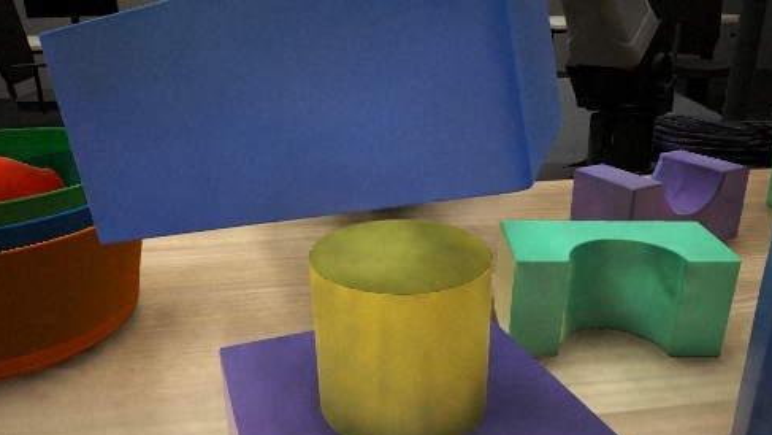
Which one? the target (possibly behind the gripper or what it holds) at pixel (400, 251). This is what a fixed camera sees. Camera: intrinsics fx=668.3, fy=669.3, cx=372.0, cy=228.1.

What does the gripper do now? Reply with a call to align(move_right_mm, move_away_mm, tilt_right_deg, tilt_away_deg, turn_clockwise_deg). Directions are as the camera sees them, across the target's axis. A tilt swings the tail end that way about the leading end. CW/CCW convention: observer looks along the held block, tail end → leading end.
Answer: align(7.0, -5.6, 10, -8, 0)
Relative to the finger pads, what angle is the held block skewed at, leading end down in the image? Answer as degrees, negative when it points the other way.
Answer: 89.9
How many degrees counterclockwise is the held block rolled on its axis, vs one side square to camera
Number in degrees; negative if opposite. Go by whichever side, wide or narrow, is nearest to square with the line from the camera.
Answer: -21.0
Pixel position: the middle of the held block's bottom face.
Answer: (366, 174)
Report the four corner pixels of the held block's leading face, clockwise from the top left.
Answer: (94, 246), (286, 164), (564, 121), (532, 194)
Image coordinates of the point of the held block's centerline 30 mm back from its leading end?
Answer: (337, 26)
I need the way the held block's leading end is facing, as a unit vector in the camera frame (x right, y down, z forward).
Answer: [0.19, 0.96, 0.22]
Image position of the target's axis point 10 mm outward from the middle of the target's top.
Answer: (400, 205)
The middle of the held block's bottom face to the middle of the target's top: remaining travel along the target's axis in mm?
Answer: 15.1 mm
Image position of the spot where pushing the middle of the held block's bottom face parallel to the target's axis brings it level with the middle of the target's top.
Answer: (367, 241)
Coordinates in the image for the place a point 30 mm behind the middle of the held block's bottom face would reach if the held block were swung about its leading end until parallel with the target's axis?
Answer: (363, 23)
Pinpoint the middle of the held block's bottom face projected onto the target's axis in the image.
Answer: (400, 181)
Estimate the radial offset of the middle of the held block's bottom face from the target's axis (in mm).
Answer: 9.0 mm
